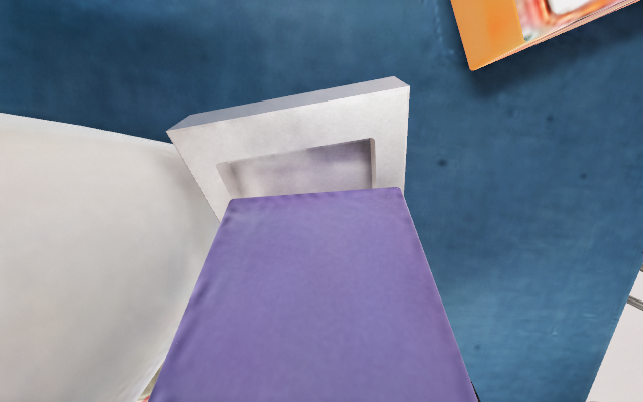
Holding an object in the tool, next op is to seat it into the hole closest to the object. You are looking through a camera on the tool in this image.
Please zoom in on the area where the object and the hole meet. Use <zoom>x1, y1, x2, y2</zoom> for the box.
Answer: <zoom>130, 32, 500, 402</zoom>
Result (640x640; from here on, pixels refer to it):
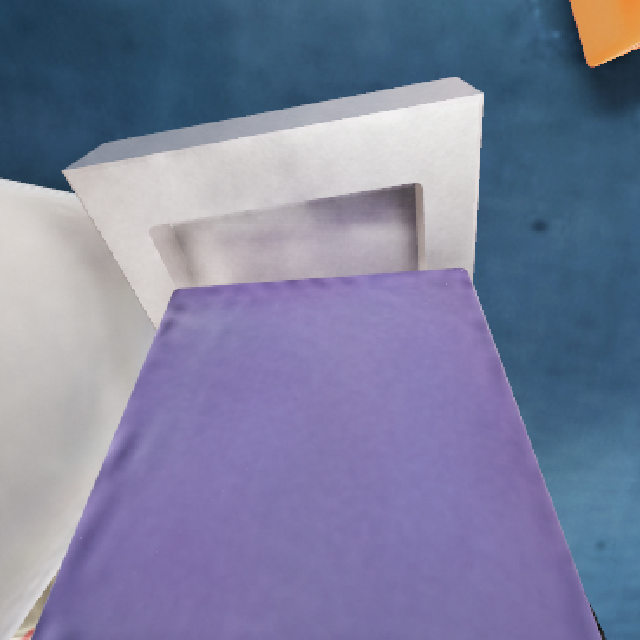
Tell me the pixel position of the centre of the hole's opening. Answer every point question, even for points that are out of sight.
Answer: [309, 316]
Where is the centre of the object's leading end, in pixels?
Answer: [331, 364]
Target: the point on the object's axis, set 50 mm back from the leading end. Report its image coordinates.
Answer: [331, 562]
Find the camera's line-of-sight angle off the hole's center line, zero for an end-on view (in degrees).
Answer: 40°
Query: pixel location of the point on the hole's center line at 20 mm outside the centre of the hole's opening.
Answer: [307, 365]
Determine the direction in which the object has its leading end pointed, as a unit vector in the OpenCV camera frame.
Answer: [0.00, -0.69, 0.72]
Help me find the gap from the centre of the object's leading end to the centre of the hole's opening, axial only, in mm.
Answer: 11 mm
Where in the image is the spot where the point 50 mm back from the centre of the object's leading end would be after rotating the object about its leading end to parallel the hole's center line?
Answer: [334, 552]
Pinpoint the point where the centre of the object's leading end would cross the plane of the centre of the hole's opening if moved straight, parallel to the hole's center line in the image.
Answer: [331, 340]
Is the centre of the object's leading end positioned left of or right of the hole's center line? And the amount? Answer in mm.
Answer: Right, 7 mm
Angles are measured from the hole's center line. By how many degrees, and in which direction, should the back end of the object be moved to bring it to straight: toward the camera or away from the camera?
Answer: 7°, toward the camera
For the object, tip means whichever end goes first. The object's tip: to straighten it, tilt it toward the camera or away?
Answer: Away, by 7°.
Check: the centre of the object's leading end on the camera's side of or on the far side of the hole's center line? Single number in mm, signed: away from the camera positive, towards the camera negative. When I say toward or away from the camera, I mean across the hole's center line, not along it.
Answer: +10
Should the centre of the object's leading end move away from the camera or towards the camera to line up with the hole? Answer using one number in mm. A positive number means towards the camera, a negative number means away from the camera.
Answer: +10
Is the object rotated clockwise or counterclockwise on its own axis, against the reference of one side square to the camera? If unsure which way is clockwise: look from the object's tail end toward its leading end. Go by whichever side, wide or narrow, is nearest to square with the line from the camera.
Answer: Counterclockwise
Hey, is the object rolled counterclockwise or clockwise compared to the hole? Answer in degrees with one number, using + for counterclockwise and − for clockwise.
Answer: -5
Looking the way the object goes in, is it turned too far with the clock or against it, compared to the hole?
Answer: With it
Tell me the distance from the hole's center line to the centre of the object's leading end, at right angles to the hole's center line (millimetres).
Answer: 12 mm
